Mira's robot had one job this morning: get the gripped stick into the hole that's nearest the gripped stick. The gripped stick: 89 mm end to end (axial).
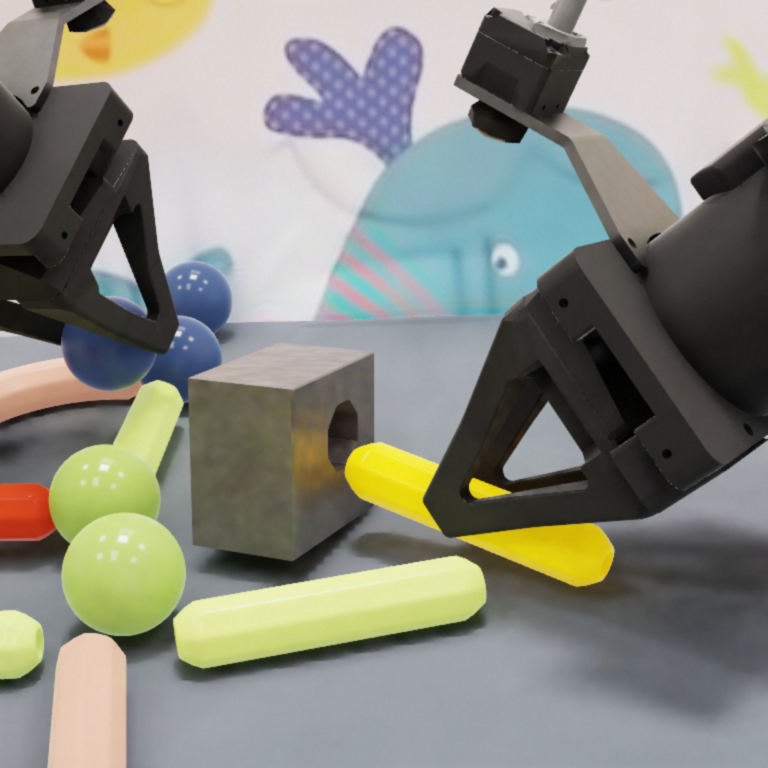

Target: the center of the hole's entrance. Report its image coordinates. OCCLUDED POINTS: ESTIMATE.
(343, 435)

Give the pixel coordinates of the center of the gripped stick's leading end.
(353, 463)

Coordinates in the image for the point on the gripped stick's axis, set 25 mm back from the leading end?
(420, 490)

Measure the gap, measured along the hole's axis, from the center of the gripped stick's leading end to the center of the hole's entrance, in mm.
4 mm

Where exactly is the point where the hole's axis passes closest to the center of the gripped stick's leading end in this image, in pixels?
(355, 437)

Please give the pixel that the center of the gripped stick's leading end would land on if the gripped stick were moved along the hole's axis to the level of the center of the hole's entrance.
(341, 462)

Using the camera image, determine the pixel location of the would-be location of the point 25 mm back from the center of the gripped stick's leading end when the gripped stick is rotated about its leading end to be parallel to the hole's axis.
(426, 472)

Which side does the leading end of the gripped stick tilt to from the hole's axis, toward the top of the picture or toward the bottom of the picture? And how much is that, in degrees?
up, 12.8°

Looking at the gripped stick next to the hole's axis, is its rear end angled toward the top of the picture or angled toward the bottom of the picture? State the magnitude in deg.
down, 12.8°

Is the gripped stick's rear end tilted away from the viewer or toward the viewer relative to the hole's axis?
toward
